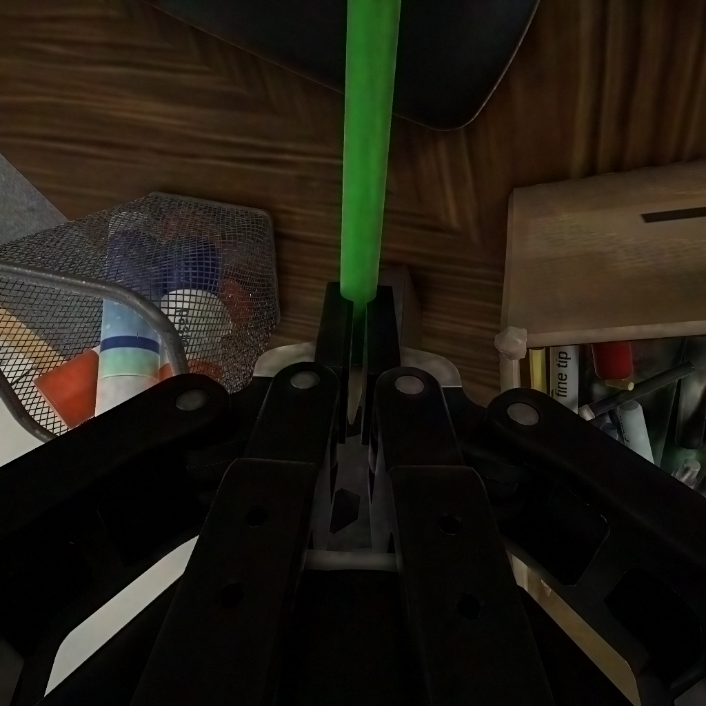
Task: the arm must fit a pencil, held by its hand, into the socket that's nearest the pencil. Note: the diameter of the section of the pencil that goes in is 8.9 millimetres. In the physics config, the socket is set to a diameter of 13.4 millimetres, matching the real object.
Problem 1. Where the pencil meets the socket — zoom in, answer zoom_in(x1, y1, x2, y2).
zoom_in(280, 340, 440, 500)
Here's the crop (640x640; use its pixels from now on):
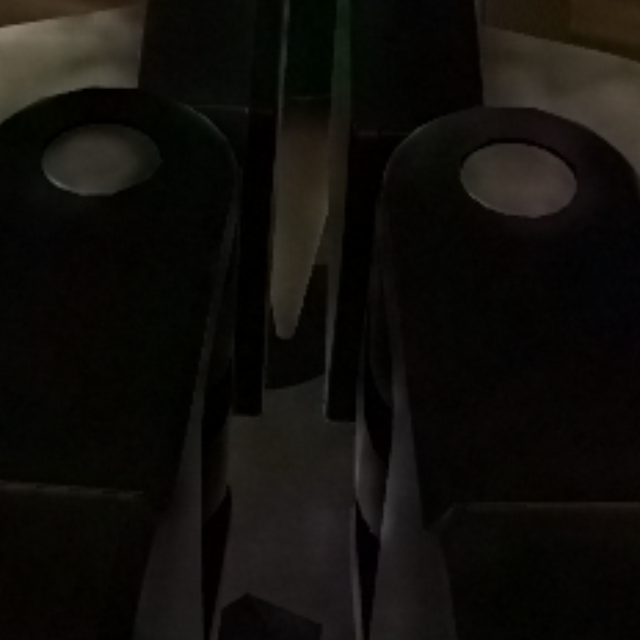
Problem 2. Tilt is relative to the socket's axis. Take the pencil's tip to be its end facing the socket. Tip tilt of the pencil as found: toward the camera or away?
As found, the tip is tilted 8° away from the camera.
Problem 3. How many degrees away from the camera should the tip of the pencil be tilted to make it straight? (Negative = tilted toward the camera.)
-8°
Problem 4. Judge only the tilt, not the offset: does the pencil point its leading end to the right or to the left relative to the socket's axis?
Left
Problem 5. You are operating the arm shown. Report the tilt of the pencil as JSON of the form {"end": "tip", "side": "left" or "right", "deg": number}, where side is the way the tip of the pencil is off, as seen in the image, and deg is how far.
{"end": "tip", "side": "left", "deg": 22}
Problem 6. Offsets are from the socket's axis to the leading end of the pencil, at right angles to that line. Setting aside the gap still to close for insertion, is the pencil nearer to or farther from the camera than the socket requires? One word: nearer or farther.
nearer
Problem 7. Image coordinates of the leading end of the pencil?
(285, 333)
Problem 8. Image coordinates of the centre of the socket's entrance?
(294, 324)
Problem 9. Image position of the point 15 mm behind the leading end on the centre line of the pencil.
(293, 178)
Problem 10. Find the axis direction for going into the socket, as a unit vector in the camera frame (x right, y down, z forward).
[0.36, 0.78, 0.52]
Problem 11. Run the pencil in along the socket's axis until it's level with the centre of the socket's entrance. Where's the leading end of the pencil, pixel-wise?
(298, 359)
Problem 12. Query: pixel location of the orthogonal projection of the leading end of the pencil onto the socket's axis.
(281, 298)
